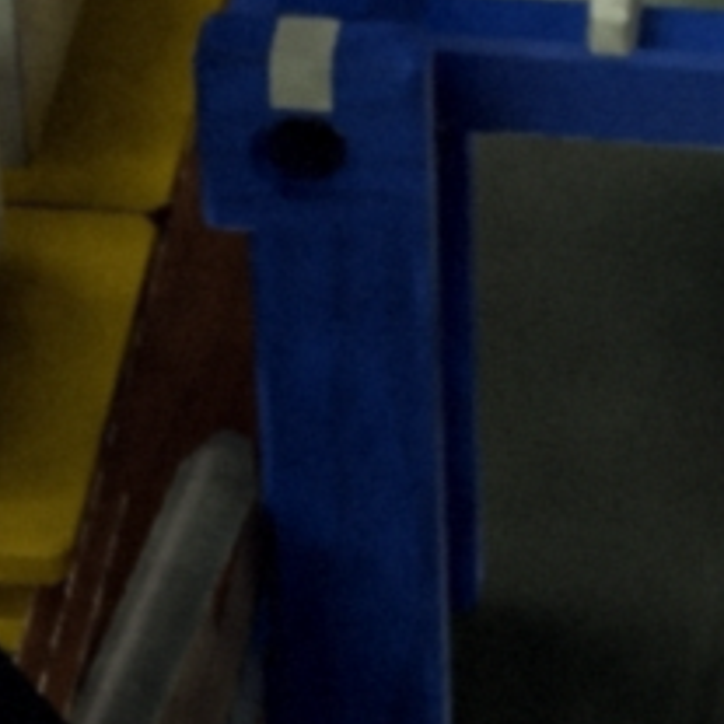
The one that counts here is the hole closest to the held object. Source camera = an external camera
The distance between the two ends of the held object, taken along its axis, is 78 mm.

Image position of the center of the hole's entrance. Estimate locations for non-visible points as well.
[304, 157]
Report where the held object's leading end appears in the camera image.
[234, 441]
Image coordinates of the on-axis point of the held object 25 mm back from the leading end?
[123, 697]
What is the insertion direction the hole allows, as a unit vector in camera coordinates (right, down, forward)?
[0.12, -0.62, 0.77]
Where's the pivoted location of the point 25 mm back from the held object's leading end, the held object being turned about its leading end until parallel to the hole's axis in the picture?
[176, 668]
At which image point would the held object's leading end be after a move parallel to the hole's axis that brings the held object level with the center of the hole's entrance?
[313, 127]
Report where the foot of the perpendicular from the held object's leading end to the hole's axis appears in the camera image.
[224, 471]
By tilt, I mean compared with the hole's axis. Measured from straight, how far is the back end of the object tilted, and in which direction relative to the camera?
11.5°, away from the camera
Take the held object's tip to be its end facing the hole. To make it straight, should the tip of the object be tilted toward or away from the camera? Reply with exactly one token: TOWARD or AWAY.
AWAY
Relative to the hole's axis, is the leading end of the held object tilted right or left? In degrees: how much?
Right, 7.4°
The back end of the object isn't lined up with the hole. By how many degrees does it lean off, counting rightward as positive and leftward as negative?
-7.4°
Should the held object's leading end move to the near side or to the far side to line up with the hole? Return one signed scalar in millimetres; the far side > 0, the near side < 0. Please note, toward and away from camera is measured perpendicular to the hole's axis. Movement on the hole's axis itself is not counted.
3.3
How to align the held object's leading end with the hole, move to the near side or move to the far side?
Far side
